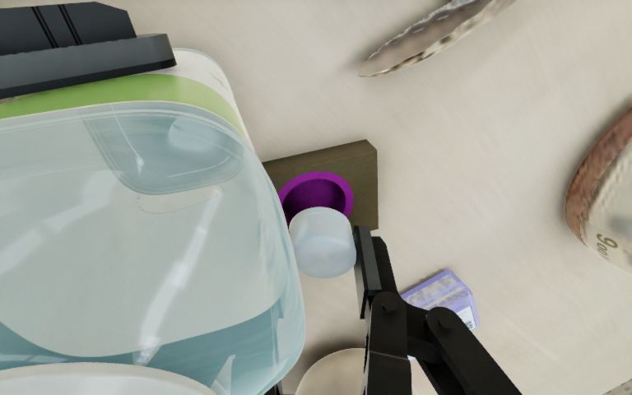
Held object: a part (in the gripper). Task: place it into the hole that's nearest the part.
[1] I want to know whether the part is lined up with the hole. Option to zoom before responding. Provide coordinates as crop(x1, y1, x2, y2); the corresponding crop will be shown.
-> crop(260, 160, 380, 280)
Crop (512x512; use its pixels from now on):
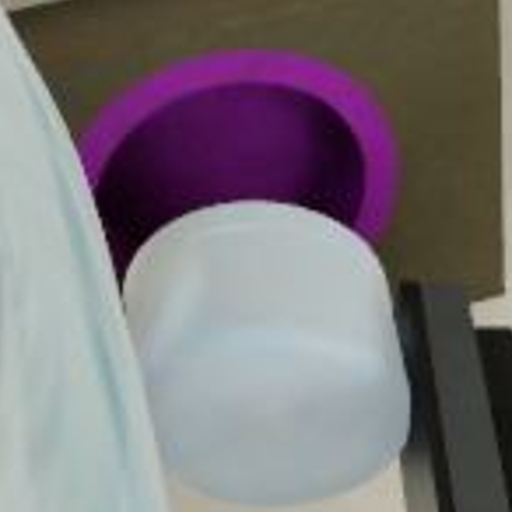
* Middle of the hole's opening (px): (232, 201)
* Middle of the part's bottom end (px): (255, 297)
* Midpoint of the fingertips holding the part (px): (261, 372)
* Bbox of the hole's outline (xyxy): [93, 81, 365, 309]
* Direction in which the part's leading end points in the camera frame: [0.02, -0.65, 0.76]
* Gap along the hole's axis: 12.5 mm
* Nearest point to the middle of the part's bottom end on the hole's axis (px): (255, 259)
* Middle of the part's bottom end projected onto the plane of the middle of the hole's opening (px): (233, 238)
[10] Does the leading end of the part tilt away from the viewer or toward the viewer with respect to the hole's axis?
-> Toward
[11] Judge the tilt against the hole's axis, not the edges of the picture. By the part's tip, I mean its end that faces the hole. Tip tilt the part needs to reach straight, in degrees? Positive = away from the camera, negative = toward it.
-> +3°
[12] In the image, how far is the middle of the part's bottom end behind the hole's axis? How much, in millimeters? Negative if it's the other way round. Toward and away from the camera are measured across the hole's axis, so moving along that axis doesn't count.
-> 5.6
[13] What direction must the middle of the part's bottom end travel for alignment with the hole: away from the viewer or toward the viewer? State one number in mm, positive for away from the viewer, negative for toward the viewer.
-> -5.6
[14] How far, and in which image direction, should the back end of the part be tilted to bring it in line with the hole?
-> 15° to the right
